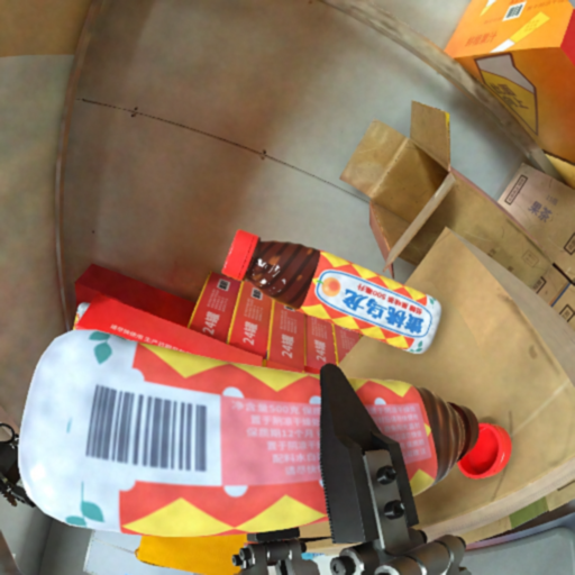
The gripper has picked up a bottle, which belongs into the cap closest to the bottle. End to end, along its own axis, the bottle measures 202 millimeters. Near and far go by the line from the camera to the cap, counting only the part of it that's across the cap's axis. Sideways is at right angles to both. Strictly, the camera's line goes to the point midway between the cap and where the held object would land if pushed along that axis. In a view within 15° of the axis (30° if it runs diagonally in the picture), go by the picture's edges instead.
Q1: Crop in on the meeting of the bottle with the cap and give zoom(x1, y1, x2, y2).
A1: zoom(250, 210, 570, 530)
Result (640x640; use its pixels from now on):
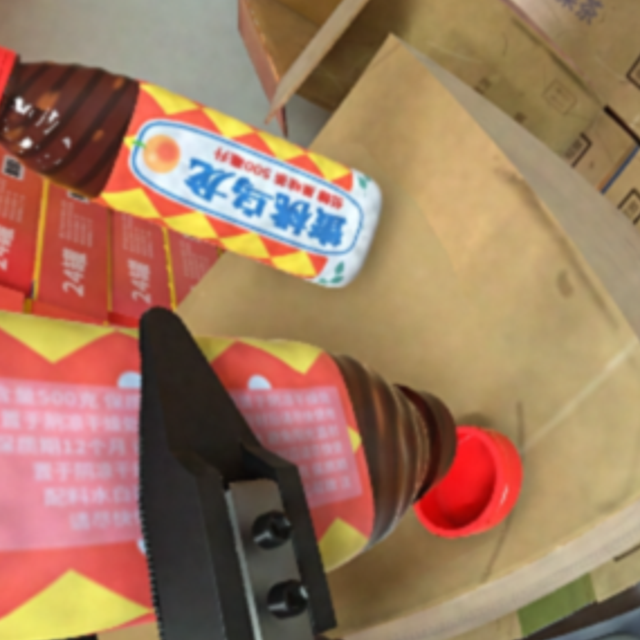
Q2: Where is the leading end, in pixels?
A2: [410, 442]
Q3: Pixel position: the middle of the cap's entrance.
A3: [454, 481]
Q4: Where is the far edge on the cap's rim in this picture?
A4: [417, 479]
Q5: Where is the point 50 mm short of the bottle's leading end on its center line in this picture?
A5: [307, 464]
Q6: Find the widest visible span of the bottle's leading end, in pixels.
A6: 106 px
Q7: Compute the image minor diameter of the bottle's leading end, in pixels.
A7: 89 px
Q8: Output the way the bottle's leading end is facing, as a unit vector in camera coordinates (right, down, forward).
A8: [0.89, 0.22, 0.39]
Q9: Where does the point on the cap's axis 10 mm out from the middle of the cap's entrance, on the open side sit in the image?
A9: [439, 481]
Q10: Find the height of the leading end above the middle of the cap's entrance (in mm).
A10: 32.1 mm
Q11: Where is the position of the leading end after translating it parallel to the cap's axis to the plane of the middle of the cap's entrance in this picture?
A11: [464, 446]
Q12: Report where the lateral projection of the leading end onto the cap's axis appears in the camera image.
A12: [400, 481]
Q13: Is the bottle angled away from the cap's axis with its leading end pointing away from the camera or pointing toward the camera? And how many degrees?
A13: Away, 7°
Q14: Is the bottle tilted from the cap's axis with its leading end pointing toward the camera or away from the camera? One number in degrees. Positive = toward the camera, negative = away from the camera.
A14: -7
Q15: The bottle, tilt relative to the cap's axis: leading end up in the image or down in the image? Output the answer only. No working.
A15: Up
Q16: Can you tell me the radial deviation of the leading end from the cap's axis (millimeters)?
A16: 12.6 mm
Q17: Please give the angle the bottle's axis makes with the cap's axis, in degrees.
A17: 12°
